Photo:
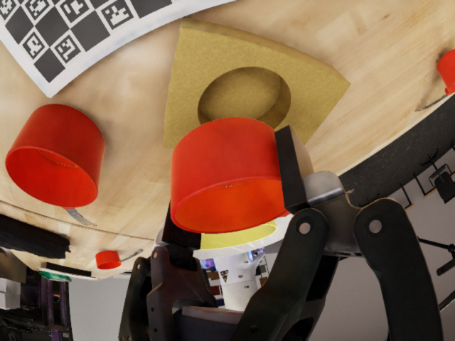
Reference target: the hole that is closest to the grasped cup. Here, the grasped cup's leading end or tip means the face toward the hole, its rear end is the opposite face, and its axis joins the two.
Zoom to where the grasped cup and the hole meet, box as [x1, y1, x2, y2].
[30, 0, 310, 280]
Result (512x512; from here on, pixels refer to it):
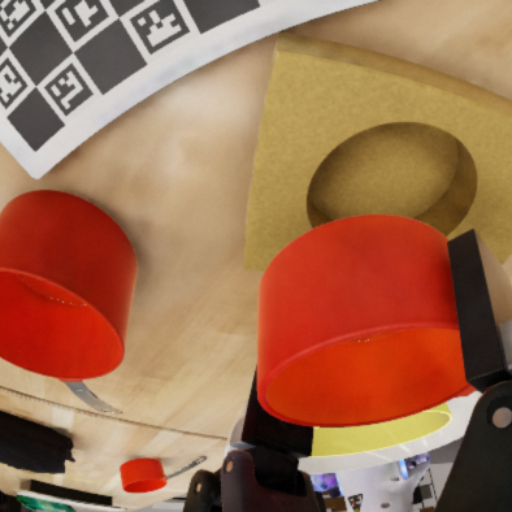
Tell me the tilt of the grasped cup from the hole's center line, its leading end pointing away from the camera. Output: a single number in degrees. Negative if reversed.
0
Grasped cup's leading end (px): (360, 287)
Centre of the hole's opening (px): (395, 200)
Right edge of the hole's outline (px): (477, 178)
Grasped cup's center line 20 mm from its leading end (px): (372, 344)
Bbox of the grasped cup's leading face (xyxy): [261, 210, 454, 338]
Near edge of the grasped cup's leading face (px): (330, 217)
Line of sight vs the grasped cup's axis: 53°
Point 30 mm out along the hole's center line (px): (418, 261)
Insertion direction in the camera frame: [-0.18, -0.82, 0.55]
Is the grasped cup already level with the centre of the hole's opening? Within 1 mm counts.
No
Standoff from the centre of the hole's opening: 33 mm
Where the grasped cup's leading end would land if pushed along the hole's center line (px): (344, 217)
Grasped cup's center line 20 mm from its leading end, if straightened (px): (373, 344)
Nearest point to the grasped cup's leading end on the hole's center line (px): (421, 268)
